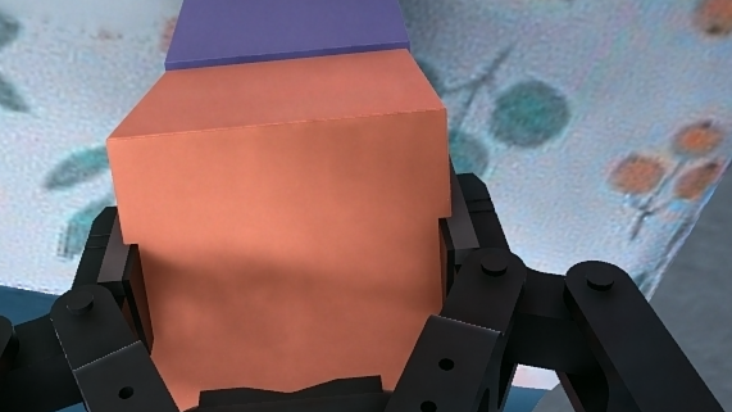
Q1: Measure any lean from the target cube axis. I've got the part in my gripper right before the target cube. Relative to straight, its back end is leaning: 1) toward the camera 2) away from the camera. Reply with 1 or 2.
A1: 1

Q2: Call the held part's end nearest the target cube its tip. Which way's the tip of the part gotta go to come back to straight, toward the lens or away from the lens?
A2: Toward
